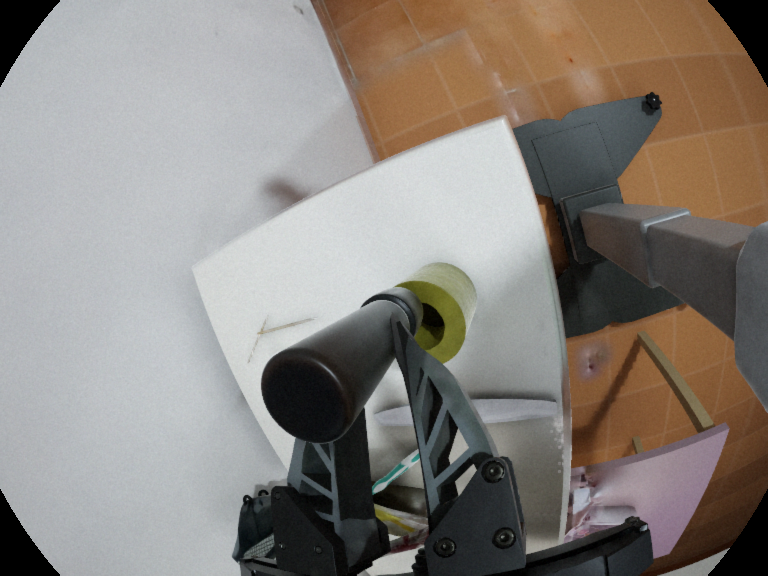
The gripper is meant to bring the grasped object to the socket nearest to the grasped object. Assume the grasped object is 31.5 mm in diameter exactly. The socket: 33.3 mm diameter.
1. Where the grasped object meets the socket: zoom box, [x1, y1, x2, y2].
[280, 200, 520, 440]
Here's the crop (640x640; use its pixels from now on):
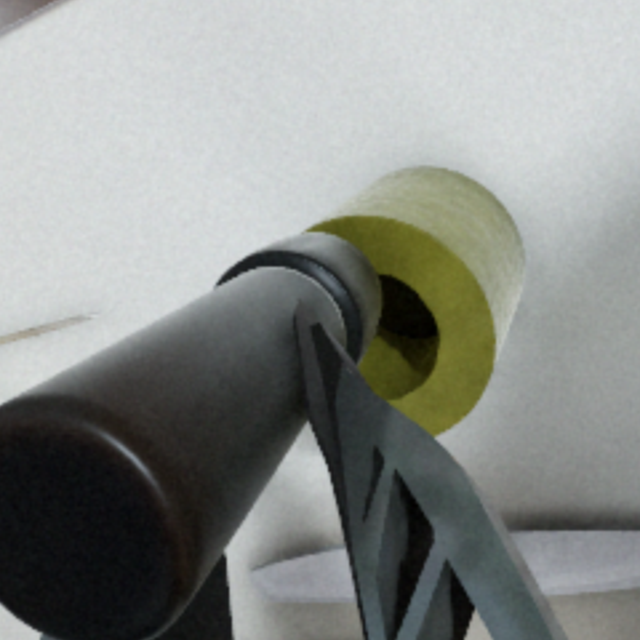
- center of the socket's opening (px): [370, 337]
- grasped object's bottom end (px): [316, 298]
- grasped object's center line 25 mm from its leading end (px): [292, 321]
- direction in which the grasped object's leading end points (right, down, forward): [0.24, -0.11, 0.96]
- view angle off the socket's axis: 29 degrees
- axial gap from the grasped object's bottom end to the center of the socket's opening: 5 mm
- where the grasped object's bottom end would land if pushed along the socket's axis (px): [324, 291]

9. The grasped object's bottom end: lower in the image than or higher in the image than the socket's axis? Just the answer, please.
higher

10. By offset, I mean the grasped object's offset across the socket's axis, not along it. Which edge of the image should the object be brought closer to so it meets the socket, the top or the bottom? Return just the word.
bottom

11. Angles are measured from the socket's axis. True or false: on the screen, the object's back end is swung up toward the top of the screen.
True

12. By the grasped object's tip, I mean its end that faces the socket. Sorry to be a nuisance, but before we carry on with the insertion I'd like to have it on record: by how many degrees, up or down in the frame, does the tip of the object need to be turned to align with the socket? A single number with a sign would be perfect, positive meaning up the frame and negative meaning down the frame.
+10°

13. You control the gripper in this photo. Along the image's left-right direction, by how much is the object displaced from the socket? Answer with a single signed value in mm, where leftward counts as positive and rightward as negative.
+12 mm

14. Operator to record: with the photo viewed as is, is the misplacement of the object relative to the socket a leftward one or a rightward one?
Leftward

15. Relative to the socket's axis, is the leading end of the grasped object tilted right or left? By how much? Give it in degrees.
left, 9 degrees

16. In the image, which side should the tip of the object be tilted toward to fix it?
Right
